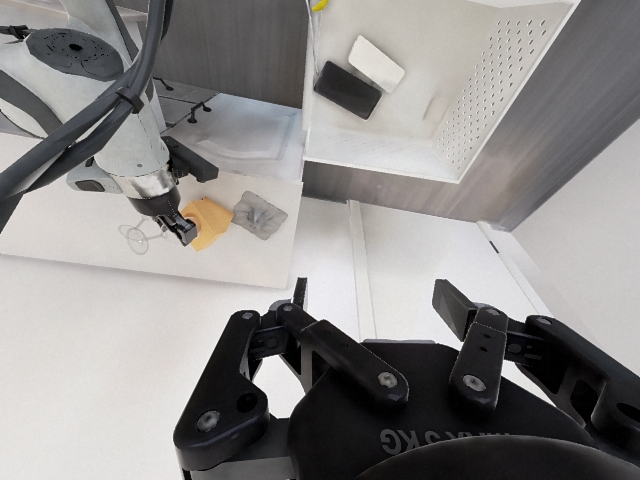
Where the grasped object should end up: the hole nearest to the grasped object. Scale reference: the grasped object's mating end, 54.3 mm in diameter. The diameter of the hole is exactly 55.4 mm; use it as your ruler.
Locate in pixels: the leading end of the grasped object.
(192, 227)
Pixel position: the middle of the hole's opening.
(191, 223)
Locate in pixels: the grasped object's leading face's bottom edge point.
(196, 238)
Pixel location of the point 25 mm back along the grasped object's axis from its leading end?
(184, 230)
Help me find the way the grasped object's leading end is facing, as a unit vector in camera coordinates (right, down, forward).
[0.29, -0.24, 0.93]
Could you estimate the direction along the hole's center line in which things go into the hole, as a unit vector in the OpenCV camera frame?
[0.27, -0.22, 0.94]
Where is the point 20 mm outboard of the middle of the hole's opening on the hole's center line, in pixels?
(185, 225)
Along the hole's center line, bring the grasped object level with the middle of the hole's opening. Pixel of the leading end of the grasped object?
(198, 226)
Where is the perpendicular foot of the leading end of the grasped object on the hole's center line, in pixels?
(186, 224)
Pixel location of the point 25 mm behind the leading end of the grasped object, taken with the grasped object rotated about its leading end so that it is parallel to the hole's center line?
(184, 229)
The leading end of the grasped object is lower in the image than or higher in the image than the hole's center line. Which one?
lower
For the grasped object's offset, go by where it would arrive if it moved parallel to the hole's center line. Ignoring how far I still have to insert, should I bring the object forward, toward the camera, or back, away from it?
I should bring it back.
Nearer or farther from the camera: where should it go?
farther
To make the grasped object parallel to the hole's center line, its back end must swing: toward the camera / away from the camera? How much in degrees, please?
toward, 1 degree
